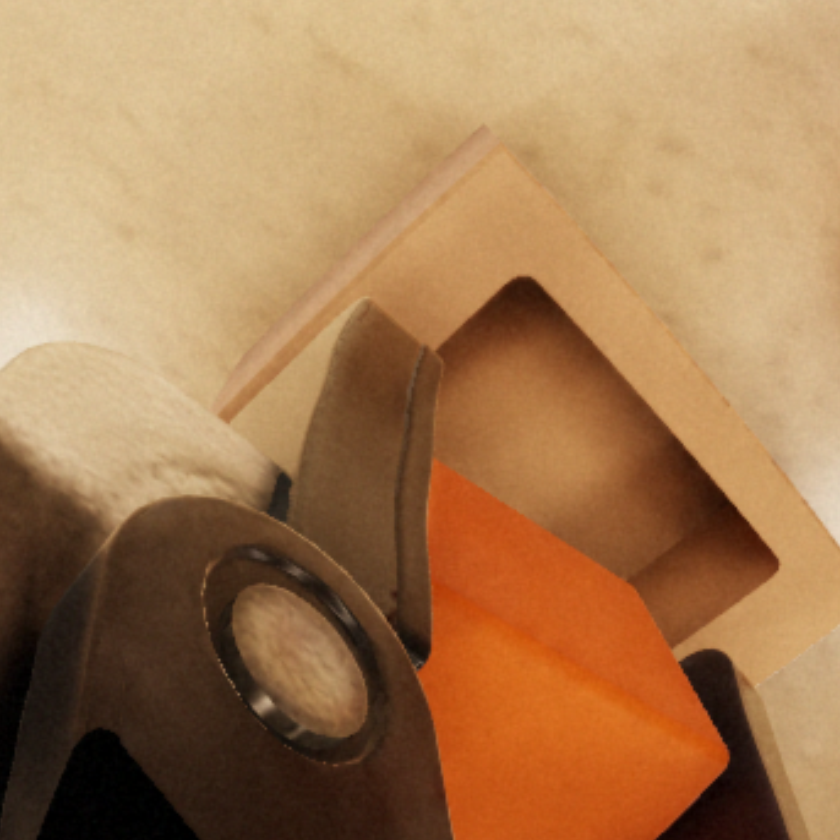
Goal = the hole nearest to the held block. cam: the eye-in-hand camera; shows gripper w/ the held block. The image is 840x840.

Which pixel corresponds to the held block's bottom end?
(428, 570)

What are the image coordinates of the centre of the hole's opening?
(576, 507)

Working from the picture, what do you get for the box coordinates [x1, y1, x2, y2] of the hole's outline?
[333, 268, 785, 694]

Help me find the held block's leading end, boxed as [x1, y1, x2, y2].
[203, 379, 637, 726]

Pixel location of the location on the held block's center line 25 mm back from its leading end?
(468, 724)

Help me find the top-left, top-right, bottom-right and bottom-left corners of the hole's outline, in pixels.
(333, 442), (525, 268), (785, 566), (611, 694)

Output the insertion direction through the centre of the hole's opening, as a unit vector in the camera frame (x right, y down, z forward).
[-0.02, -0.48, 0.88]

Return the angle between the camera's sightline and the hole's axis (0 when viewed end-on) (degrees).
29 deg

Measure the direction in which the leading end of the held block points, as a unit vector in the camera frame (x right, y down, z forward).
[-0.14, -0.39, 0.91]

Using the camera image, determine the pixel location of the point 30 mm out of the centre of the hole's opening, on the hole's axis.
(633, 711)

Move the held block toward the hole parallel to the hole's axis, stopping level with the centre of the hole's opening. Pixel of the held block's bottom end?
(428, 549)

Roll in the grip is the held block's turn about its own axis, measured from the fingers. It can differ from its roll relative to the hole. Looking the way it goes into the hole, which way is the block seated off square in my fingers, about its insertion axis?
Counterclockwise

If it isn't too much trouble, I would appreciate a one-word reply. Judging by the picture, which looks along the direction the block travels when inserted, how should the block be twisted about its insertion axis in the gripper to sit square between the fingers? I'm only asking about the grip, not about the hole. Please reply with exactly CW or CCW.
CW

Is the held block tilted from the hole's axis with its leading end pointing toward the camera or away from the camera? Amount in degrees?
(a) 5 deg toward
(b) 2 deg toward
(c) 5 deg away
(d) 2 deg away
c

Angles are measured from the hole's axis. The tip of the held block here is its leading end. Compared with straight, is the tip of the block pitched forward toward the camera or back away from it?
The tip is pitched back away from the camera.

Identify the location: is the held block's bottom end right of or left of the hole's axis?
Left

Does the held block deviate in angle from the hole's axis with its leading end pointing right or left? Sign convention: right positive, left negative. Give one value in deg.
-8

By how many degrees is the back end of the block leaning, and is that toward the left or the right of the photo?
8°, toward the right.

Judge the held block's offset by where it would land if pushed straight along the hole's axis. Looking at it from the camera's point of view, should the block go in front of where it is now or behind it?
front

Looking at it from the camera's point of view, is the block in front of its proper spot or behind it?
behind

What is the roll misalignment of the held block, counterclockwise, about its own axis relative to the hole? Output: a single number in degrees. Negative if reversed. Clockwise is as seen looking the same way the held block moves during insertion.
11
